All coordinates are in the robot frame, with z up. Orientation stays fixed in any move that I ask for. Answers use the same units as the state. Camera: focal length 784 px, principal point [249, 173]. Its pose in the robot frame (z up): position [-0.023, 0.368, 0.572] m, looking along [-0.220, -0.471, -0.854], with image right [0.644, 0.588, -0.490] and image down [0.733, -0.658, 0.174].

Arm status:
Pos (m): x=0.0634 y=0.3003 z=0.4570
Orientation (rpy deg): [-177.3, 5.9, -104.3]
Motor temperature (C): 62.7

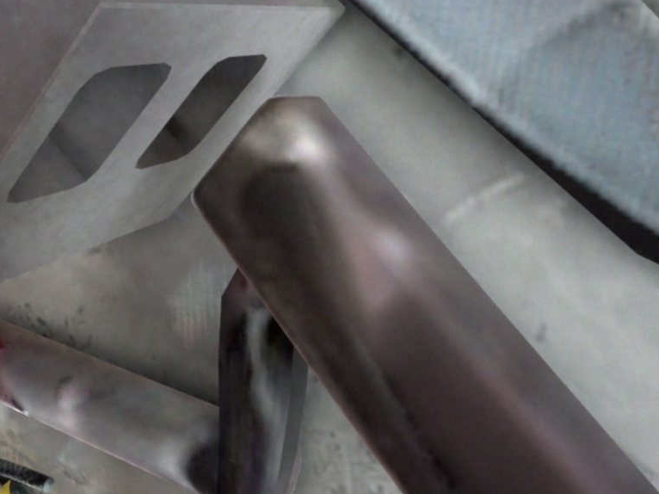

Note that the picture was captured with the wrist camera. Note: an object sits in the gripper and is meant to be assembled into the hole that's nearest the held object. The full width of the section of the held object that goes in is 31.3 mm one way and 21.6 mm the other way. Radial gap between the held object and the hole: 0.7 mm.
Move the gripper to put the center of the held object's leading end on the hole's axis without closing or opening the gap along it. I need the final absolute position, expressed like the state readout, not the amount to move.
x=0.0634 y=0.2962 z=0.4568
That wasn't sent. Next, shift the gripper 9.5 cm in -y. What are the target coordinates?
x=0.0634 y=0.2053 z=0.4570
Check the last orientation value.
[-177.3, 5.9, -104.3]
